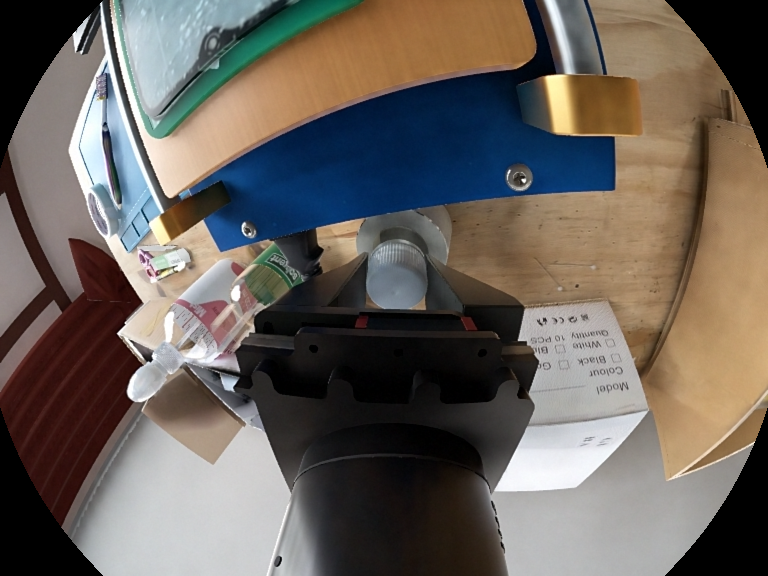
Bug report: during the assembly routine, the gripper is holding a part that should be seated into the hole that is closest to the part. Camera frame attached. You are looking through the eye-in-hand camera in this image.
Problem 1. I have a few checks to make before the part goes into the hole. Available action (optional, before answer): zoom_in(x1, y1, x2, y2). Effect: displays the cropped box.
zoom_in(350, 200, 470, 320)
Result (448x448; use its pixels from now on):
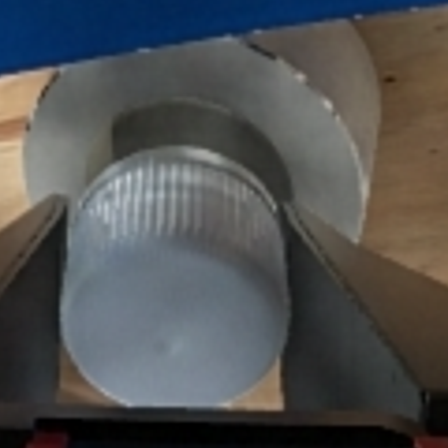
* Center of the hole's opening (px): (187, 194)
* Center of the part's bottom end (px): (177, 238)
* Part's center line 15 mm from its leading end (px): (175, 296)
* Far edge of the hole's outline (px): (153, 271)
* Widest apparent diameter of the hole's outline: 214 px
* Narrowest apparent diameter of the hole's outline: 178 px
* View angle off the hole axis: 33 degrees
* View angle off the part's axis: 33 degrees
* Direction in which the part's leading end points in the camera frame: [0.05, -0.61, 0.79]
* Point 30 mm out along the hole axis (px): (136, 305)
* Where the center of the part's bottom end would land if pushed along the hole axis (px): (189, 209)

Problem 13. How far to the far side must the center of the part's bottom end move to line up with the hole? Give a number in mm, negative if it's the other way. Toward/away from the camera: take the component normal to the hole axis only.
-2.6

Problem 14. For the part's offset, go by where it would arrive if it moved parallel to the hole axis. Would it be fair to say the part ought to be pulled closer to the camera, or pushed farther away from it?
pulled

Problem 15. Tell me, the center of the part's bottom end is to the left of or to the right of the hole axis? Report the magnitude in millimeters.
Right, 1.4 mm

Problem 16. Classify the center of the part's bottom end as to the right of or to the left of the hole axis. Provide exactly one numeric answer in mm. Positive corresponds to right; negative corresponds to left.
1.4

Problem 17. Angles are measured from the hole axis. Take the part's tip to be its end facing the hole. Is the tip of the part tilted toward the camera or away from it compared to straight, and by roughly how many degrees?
Away from the camera, 5°

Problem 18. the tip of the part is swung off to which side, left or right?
left
